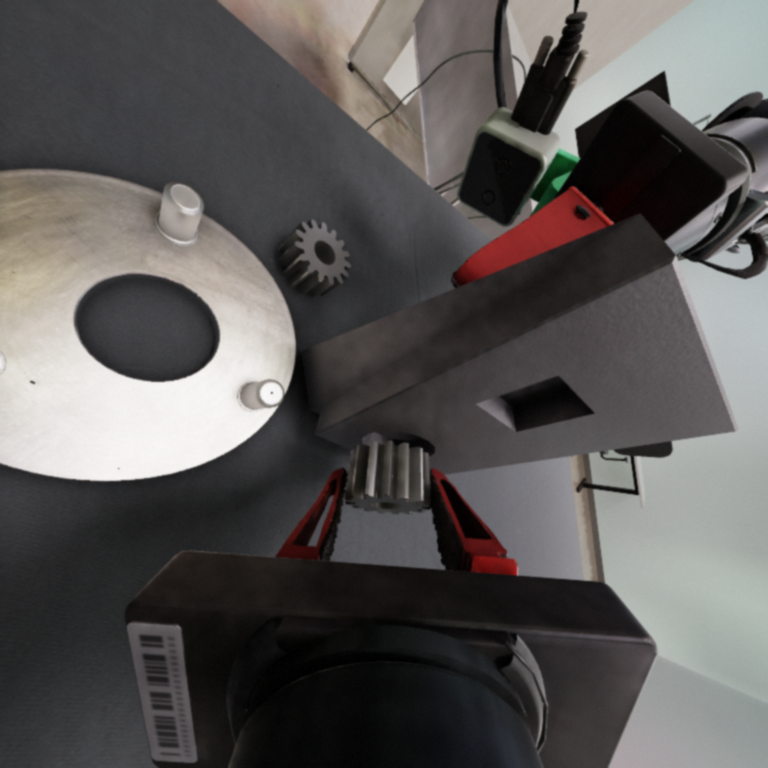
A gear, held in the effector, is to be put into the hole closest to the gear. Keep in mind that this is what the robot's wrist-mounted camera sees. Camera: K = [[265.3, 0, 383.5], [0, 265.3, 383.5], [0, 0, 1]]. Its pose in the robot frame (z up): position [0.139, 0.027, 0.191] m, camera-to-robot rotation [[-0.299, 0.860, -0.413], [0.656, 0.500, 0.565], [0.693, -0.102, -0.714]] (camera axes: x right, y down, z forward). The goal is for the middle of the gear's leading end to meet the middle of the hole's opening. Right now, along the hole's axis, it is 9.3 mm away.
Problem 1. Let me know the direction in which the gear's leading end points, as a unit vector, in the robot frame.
[-0.96, -0.03, -0.29]

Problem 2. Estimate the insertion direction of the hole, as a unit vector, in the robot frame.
[-0.98, 0.00, -0.21]

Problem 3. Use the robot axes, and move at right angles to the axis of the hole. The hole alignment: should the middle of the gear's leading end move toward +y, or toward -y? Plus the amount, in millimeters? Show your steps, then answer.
Move to the right ≈ 3.9 mm, along [-0.16, 0.67, 0.72]
Move away from the viewer ≈ 9.1 mm, along [0.14, 0.74, -0.66]
y: 3.9 × 0.67 + 9.1 × 0.74 = 9.3 mm
=> +y, 9.3 mm

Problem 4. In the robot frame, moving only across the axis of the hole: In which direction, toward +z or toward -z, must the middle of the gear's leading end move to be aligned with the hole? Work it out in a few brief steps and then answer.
Move to the right ≈ 3.9 mm, along [-0.16, 0.67, 0.72]
Move away from the viewer ≈ 9.1 mm, along [0.14, 0.74, -0.66]
z: 3.9 × 0.72 + 9.1 × -0.66 = -3.2 mm
=> -z

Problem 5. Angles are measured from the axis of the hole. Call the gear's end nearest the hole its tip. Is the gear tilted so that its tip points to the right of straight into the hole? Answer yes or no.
no

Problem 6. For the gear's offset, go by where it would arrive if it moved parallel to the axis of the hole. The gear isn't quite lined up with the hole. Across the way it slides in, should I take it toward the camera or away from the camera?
away

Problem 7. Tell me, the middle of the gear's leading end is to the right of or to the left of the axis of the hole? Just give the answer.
Left

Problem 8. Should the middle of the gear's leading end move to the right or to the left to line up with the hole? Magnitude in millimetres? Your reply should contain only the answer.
Right, 3.9 mm

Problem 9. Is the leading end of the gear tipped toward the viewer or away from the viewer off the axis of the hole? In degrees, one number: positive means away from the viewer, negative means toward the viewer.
+2

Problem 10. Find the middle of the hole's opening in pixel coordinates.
(398, 446)

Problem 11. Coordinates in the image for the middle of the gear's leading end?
(390, 456)

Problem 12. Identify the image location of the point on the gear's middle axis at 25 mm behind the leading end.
(387, 505)

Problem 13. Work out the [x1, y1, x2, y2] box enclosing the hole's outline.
[362, 431, 434, 459]

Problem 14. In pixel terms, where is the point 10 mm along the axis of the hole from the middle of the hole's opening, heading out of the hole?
(396, 463)

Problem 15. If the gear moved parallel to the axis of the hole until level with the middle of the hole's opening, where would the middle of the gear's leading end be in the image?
(392, 440)

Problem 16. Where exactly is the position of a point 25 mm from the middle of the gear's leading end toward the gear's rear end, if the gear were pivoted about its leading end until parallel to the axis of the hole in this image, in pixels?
(383, 505)
